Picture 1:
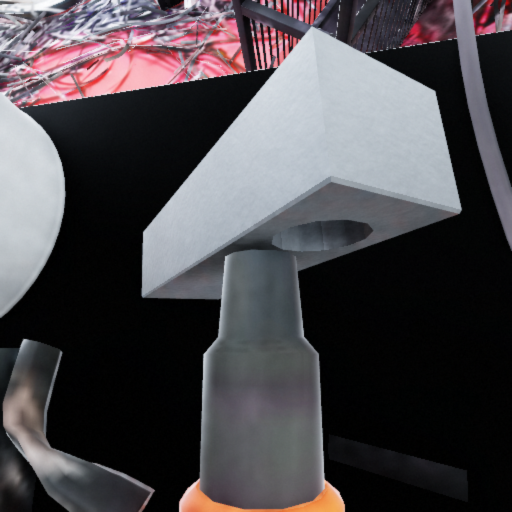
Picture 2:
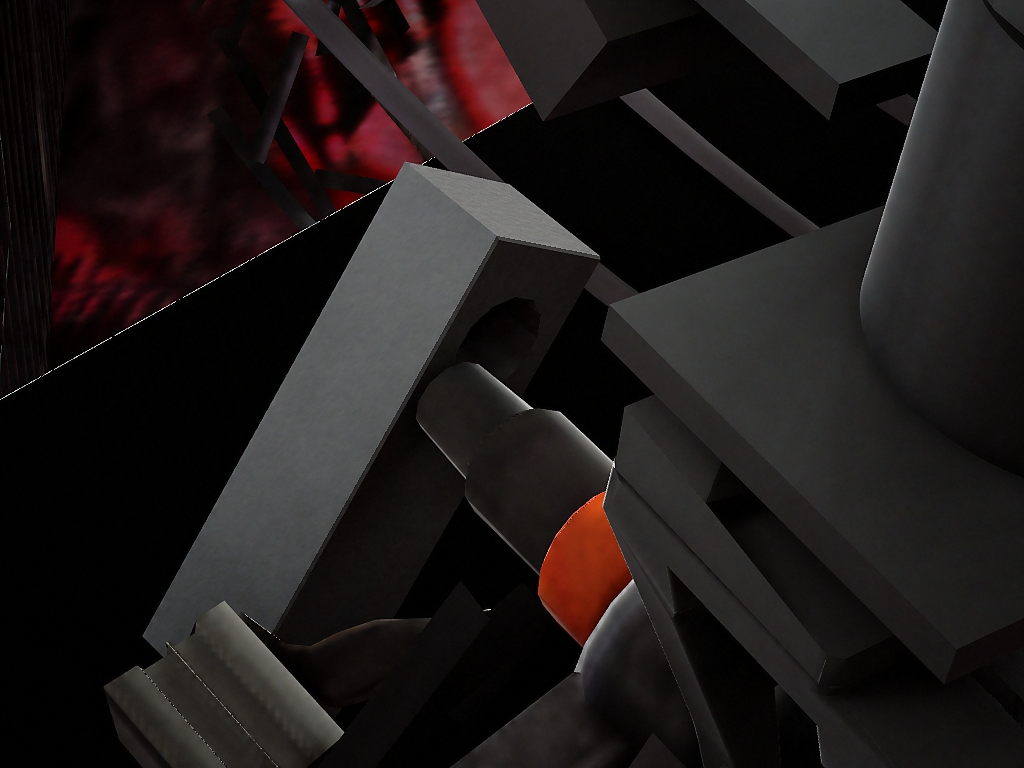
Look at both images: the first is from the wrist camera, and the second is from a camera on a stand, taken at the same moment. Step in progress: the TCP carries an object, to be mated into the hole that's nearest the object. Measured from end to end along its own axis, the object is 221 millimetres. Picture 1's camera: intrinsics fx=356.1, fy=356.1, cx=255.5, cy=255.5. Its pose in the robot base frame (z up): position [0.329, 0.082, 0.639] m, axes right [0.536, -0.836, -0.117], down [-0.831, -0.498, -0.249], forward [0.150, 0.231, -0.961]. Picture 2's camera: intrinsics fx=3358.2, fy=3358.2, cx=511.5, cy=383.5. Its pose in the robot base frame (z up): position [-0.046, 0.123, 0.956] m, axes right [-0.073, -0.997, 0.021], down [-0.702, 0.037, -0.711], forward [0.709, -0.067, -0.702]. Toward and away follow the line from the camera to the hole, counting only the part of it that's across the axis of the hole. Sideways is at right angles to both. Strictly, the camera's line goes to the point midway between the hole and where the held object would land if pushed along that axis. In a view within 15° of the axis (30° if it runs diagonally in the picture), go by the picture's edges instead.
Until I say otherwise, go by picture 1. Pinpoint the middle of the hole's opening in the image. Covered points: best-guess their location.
(321, 237)
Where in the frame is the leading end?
(260, 258)
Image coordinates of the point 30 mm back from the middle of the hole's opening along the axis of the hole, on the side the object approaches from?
(340, 409)
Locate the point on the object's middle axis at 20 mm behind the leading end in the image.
(261, 365)
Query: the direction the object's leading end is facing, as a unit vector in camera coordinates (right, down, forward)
[0.00, -0.97, 0.25]
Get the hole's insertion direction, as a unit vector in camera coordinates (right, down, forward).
[-0.06, -0.96, 0.26]
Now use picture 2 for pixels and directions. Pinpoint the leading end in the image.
(450, 396)
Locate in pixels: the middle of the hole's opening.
(497, 345)
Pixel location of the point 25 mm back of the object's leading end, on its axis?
(543, 487)
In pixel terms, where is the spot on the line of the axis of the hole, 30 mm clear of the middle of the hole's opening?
(618, 447)
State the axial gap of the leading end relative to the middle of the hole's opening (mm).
2.4
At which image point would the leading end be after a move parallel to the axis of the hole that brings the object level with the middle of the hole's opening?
(441, 388)
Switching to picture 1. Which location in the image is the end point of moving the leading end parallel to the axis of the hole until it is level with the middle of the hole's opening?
(259, 247)
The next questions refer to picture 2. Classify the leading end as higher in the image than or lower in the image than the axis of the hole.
lower
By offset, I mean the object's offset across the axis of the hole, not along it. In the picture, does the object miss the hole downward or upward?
It misses downward in the picture.
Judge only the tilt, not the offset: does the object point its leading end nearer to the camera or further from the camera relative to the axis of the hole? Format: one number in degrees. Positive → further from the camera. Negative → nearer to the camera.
2
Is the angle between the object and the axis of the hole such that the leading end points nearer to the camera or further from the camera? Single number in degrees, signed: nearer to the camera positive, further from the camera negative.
-2
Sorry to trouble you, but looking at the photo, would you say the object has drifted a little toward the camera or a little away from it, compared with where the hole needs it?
toward
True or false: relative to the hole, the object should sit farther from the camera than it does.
True
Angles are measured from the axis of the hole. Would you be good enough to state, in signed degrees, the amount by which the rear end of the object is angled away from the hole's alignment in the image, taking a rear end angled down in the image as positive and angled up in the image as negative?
+3°
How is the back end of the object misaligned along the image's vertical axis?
Tilted down
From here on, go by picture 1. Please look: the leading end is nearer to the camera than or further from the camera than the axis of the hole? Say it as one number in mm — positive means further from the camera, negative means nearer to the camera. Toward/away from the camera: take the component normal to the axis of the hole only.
2.6
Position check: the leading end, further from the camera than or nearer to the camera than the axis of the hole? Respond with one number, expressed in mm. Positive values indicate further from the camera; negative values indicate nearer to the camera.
2.6
